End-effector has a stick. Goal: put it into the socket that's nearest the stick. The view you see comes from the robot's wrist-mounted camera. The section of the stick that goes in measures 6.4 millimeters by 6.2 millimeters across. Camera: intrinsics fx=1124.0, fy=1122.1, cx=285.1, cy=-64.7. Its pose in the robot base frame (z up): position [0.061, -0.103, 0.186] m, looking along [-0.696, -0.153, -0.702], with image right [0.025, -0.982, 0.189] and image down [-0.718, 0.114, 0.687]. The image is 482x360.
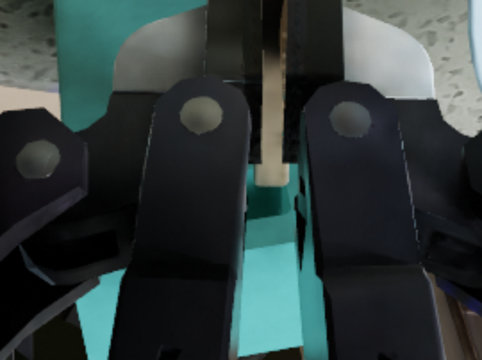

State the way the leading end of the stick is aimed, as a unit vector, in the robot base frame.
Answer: [-0.99, -0.03, -0.12]
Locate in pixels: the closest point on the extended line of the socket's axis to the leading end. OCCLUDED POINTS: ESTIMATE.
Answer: (258, 178)
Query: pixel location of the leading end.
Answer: (270, 171)
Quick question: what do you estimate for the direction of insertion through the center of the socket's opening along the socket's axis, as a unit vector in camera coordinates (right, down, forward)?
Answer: [-0.03, 0.72, 0.70]
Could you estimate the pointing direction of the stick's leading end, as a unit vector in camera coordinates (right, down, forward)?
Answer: [-0.02, 0.63, 0.78]
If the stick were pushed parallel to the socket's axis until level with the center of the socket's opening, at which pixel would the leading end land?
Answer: (270, 185)
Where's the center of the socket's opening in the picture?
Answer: (258, 192)
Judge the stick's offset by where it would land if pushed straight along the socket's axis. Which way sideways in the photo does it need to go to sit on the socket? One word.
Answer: left
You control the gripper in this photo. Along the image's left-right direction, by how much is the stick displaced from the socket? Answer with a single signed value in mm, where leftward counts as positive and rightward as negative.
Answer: -2.2 mm
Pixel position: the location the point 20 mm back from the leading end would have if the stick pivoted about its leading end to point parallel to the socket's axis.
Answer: (272, 103)
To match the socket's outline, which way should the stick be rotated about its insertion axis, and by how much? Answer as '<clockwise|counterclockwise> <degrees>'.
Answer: counterclockwise 10
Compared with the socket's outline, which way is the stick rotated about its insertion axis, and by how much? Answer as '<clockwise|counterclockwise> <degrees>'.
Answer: clockwise 10
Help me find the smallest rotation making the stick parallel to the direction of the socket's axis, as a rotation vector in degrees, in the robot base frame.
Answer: [0, 7, -2]
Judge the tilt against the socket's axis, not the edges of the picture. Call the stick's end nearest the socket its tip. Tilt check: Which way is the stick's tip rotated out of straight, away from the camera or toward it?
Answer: The tip is rotated 7° away from the camera.
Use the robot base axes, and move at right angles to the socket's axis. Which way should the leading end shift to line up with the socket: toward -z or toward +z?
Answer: +z
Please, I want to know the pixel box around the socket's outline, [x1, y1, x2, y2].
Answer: [225, 164, 292, 222]
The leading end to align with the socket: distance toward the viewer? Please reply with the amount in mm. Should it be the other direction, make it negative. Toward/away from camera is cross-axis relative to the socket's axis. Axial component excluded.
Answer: 1.5
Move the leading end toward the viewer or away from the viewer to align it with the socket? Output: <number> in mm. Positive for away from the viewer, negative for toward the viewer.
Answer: -1.5
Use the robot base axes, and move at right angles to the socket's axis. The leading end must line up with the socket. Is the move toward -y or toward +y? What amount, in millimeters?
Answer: 2.4 mm +y
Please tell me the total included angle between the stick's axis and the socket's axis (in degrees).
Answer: 7
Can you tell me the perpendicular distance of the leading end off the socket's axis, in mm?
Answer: 2.6
